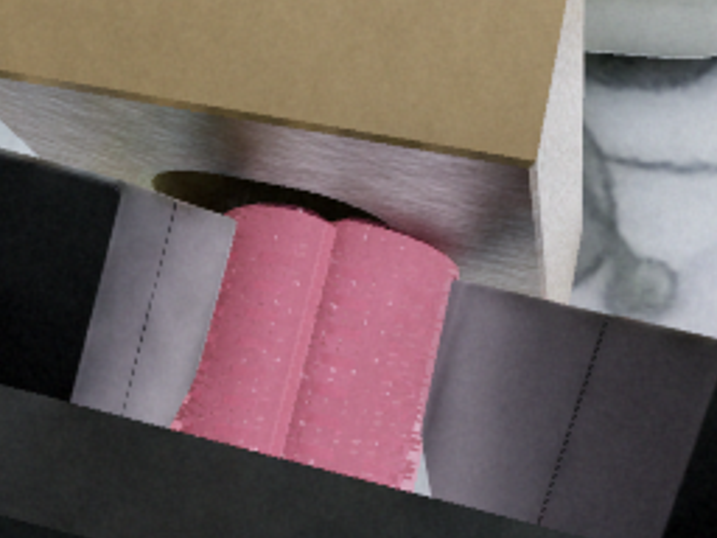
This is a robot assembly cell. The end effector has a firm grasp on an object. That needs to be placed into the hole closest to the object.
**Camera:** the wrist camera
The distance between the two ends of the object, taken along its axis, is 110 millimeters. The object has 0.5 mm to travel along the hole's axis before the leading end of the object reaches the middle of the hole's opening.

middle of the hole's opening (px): (276,215)
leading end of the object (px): (342,239)
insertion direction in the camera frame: [0.23, -0.91, 0.34]
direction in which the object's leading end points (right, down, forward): [0.24, -0.90, 0.36]
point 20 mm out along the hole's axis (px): (232,389)
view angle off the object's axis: 76 deg
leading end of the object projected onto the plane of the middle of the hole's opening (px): (343,235)
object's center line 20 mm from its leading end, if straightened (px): (302,413)
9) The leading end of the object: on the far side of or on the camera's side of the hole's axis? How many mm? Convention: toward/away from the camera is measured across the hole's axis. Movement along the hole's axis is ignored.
far side, 1.7 mm
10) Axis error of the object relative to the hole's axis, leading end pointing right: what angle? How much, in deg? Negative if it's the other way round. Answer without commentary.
1
